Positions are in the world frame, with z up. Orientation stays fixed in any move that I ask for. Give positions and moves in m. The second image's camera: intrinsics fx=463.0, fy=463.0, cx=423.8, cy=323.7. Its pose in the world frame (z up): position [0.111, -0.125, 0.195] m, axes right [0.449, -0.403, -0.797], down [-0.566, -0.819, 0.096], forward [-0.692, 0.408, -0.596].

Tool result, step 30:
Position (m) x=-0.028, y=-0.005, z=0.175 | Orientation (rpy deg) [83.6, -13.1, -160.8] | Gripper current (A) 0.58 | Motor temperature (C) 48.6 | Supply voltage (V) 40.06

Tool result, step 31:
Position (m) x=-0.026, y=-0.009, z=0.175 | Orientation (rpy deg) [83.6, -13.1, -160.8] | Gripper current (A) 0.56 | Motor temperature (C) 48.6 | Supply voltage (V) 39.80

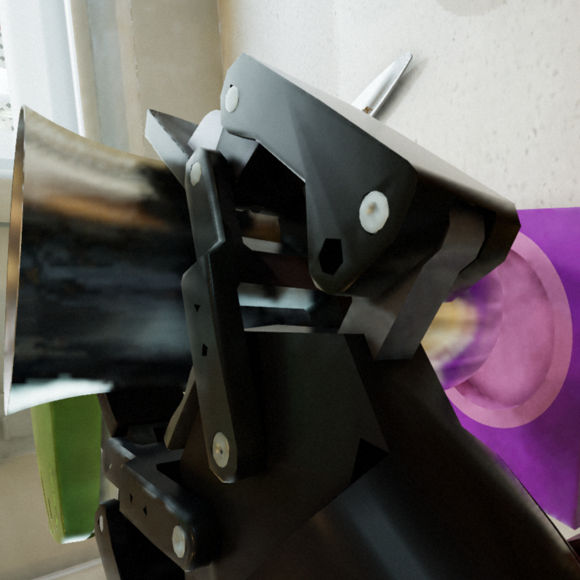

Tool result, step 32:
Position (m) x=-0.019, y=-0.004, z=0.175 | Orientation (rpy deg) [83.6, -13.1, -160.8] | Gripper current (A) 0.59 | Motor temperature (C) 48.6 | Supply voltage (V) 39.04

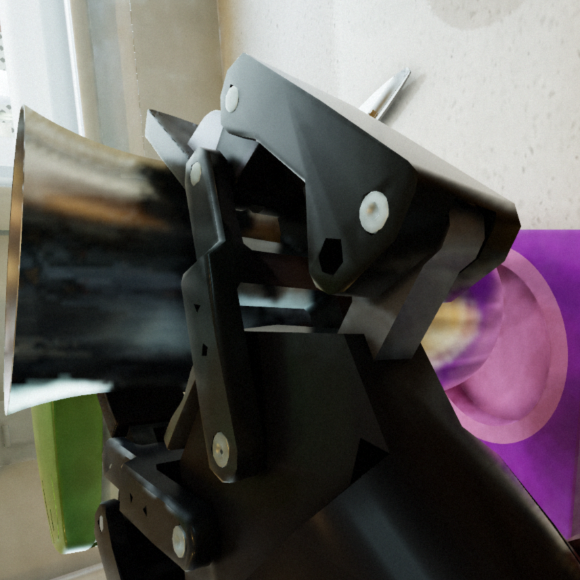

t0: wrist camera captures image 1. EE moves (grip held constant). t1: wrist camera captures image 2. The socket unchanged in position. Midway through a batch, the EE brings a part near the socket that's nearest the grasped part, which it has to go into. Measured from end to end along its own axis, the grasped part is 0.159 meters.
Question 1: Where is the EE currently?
x=-0.019, y=-0.004, z=0.175

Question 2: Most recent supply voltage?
39.04 V

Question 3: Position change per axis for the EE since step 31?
x=0.007, y=0.005, z=0.000

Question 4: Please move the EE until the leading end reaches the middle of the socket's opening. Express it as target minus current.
x=-0.009, y=-0.018, z=-0.022
